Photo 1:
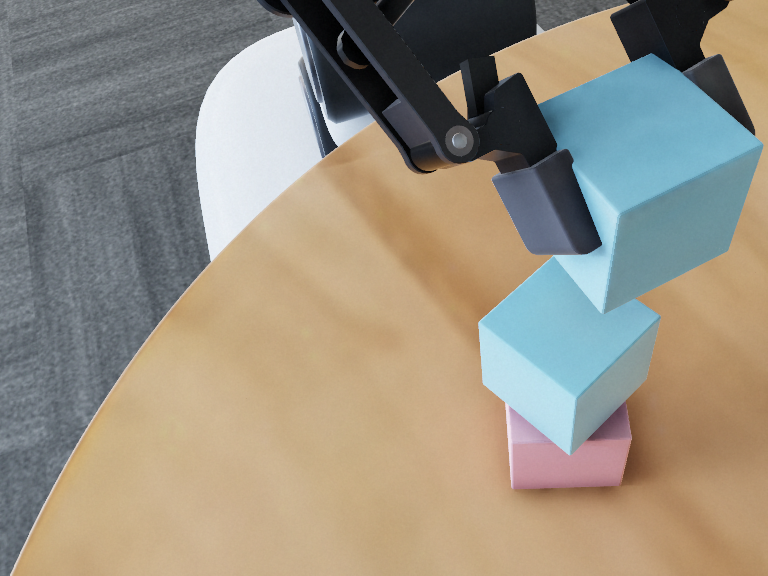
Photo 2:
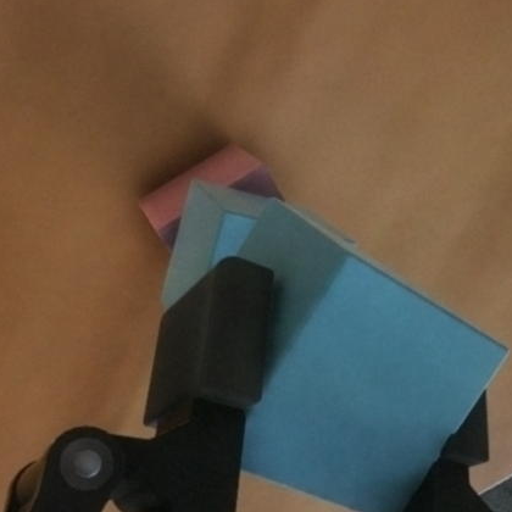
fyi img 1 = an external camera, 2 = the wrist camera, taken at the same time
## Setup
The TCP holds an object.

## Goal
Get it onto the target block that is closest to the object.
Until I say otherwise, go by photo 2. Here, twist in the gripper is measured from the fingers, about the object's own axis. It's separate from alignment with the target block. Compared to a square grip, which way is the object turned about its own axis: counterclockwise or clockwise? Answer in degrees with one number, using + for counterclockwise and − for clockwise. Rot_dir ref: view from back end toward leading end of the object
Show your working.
Across its leading end, its midline runs from (249, 393) to (345, 240)
Square in the fingers, that would run from (260, 396) to (335, 235)
So it's rolled about 8° clockwise
Final answer: -8
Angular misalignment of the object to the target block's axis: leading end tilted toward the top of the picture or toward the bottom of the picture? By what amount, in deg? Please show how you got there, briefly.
Leading end at (296, 318)
30 mm back along its center line: (373, 403)
If it were straight, that would be at (375, 405)
The difference has a component of 2.5 px toward the top of the picture
At about 6.73 px/mm, that's 2.5 / 6.73 = 0.4 mm
Its back end leans asin(0.4 / 30) = 1° that way, so its leading end points toward the bottom of the picture
Final answer: 1 degree down
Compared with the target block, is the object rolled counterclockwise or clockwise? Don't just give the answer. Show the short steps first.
Across its leading end, its midline runs from (249, 393) to (345, 240)
Matched to the target block, that would run from (271, 398) to (323, 231)
So it's rolled about 16° clockwise
Final answer: clockwise
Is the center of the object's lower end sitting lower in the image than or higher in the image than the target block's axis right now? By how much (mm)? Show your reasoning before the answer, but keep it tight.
Leading end at (296, 318), target block at (273, 295)
Gap along the axis ≈ 29.5 mm
Pushed straight on, it lands at (247, 263)
Its miss has a component of 36.3 px toward the top of the picture
Scale that way ≈ 4.6 px/mm
Offset = 36.3 / 4.6 = 7.9 mm
Final answer: 7.9 mm higher
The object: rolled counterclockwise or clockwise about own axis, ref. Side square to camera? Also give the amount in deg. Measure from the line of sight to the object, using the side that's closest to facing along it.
18 degrees counterclockwise
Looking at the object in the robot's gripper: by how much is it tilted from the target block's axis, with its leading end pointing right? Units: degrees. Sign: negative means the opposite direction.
1
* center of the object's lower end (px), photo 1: (620, 233)
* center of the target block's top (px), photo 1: (568, 318)
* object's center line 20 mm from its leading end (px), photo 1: (632, 165)
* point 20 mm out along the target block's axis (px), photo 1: (572, 267)
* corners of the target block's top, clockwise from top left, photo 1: (476, 322), (561, 246), (663, 315), (576, 400)
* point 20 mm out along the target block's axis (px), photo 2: (307, 333)
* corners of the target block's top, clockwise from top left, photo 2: (223, 209), (359, 241), (316, 369), (184, 351)
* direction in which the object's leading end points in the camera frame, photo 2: [-0.38, -0.36, 0.85]
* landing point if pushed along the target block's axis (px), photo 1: (609, 312)
